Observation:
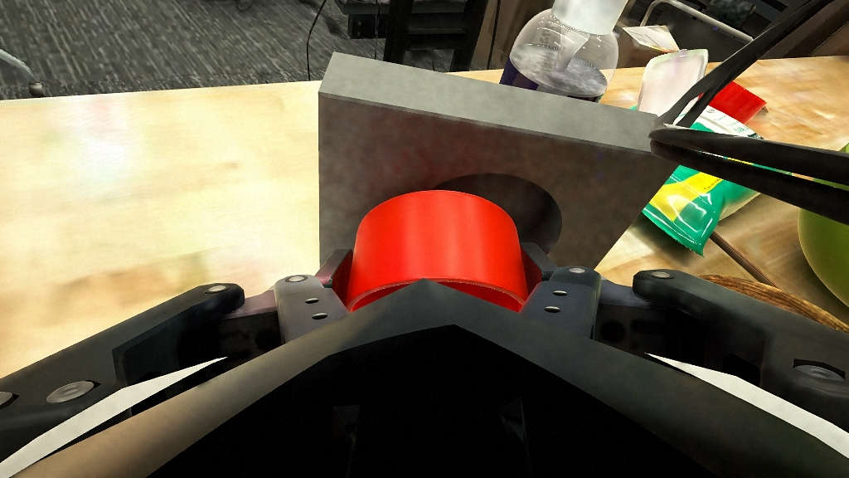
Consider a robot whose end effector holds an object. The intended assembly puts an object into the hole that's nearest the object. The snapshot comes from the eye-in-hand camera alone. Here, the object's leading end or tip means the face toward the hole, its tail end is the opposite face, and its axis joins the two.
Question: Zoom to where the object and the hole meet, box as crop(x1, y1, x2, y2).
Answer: crop(250, 0, 670, 420)
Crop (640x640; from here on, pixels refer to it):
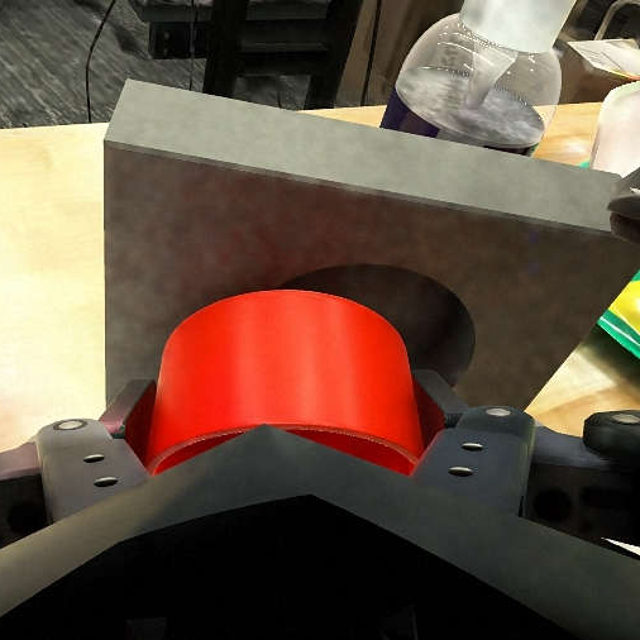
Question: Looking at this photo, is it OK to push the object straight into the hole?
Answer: No. Swing the object's tail end 9° toward the viewer, pivoting on its leading end. Move the object 17.4 mm to the right and 5.9 mm away from the viewer. Then push it straight in.
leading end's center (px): x=284, y=361
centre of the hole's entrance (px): x=352, y=356
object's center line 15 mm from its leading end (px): x=284, y=414
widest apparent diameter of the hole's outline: 242 px
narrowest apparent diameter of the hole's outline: 162 px
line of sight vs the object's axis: 57°
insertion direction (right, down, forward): [0.03, -0.75, 0.67]
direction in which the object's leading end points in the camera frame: [0.01, -0.84, 0.54]
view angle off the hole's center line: 48°
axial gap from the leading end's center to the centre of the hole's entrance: 6.0 mm
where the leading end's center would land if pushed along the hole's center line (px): x=284, y=344
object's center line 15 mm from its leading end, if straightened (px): x=283, y=409
